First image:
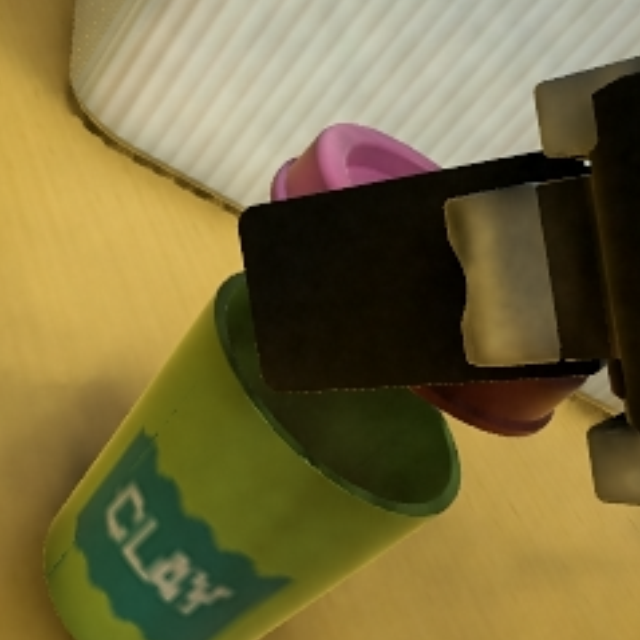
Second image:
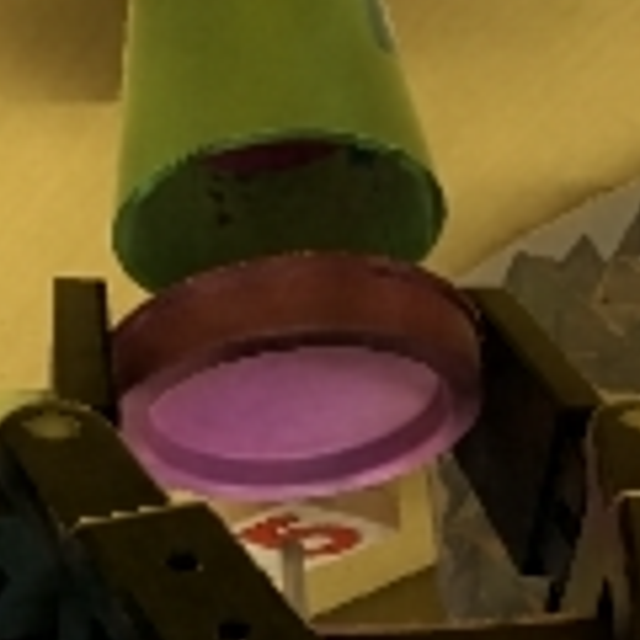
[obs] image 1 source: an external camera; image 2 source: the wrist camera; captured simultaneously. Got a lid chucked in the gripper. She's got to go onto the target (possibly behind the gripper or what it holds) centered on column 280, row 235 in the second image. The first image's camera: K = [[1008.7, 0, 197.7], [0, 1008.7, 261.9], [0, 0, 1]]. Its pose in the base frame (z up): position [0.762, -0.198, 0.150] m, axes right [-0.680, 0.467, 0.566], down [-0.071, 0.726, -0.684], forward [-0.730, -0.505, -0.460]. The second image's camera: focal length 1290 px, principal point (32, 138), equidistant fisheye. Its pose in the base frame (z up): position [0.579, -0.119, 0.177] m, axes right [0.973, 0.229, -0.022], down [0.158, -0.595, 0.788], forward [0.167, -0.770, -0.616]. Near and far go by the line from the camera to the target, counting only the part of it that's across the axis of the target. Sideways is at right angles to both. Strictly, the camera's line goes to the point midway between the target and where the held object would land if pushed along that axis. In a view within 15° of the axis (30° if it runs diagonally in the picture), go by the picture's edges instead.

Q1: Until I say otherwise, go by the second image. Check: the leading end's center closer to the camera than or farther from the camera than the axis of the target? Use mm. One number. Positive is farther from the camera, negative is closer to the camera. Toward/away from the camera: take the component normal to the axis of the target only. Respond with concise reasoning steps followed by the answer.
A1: The second image: leading end at (290, 360), target at (280, 235)
The first image: leading end at (412, 289), target at (341, 382)
Let g be the gap along the axis, d the offset away from the second image's camera, and s the offset to the right in the second image
s ≈ -0.2 mm
In the second image it looks 15.9 mm out along the axis: 0.84 g + 0.55 d = 15.9
In the first image it looks -2.2 mm across the axis (down is positive): -1.0 d + 0.05 s = -2.2
Solving: g = 17.5 mm, d = 2.2 mm
=> 2.2
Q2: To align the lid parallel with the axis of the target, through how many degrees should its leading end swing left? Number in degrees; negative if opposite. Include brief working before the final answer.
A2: Leading end at (290, 360)
10 mm back along its center line: (298, 431)
If it were straight, that would be at (297, 431)
The difference has a component of 1.1 px right
At about 8.14 px/mm, that's 1.1 / 8.14 = 0.1 mm
Its rear end leans asin(0.1 / 10) = 1° that way, so its leading end points left
=> -1
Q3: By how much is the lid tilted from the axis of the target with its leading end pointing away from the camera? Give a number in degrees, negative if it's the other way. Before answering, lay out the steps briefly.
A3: If it were straight, the lid would be seen about 62° from end-on
It's seen about 61° from end-on
Its rear end leans 62 - 61 = 1° closer to the camera, so its leading end points farther from the camera
=> 1
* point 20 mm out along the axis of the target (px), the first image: (435, 289)
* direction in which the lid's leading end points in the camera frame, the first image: [-0.57, 0.67, 0.47]
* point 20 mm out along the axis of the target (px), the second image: (293, 369)
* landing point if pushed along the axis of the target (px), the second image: (279, 244)
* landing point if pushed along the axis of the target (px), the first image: (331, 371)
